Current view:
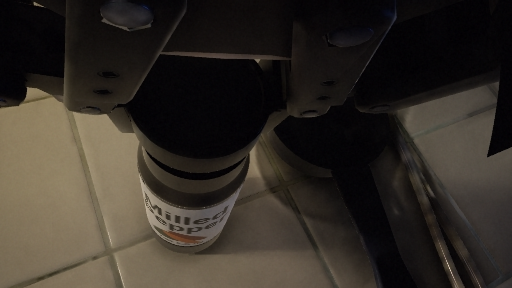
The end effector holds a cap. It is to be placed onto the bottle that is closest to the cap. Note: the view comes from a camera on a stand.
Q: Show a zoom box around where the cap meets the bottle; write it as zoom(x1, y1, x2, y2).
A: zoom(110, 0, 340, 230)
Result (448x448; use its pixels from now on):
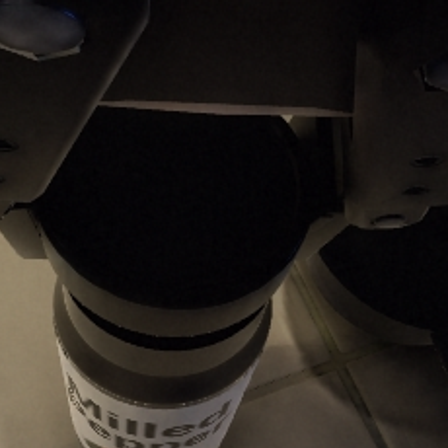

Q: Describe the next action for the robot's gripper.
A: Swing the cap's rear end 4° away from the viewer, pivoting on its leading end. Move the cap 3 mm toward the viewer. Then slide it straight on.
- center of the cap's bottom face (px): (173, 217)
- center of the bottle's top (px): (172, 250)
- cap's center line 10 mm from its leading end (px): (177, 188)
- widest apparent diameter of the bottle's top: 221 px
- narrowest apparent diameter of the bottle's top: 188 px
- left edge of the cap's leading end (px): (42, 200)
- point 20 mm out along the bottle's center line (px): (179, 186)
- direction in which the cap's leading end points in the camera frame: [-0.20, 0.40, 0.89]
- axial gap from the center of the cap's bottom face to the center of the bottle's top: 7 mm
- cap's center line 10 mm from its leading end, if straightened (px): (177, 184)
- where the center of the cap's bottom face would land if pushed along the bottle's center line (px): (171, 238)
